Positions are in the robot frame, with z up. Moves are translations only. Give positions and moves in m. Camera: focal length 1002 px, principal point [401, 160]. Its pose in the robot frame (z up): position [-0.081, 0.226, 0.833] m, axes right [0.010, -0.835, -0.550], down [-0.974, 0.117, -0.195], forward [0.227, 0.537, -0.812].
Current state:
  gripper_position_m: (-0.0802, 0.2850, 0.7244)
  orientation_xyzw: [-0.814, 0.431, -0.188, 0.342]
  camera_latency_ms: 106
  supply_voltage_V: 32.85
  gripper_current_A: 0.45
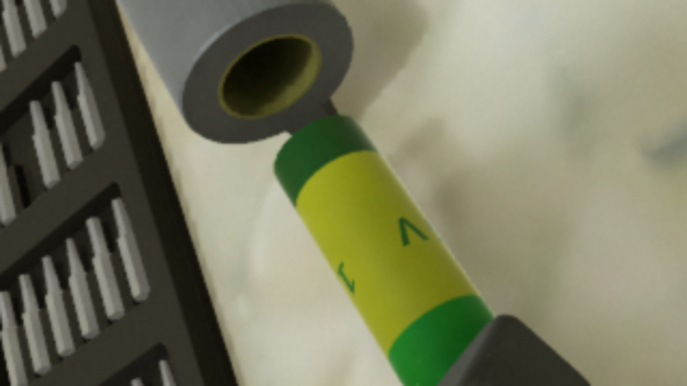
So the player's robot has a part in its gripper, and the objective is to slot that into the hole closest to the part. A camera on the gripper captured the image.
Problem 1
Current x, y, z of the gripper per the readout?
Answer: (-0.0802, 0.2850, 0.7244)
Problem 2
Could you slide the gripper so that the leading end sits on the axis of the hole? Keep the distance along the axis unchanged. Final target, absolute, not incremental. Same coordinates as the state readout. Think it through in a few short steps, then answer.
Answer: Now at (-0.0802, 0.2850, 0.7244)
Move by (0.0008, -0.0011, 0.0030)
x: -0.0802 + 0.0008 = -0.0794
y: 0.2850 - 0.0011 = 0.2839
z: 0.7244 + 0.0030 = 0.7274
=> (-0.0794, 0.2839, 0.7274)
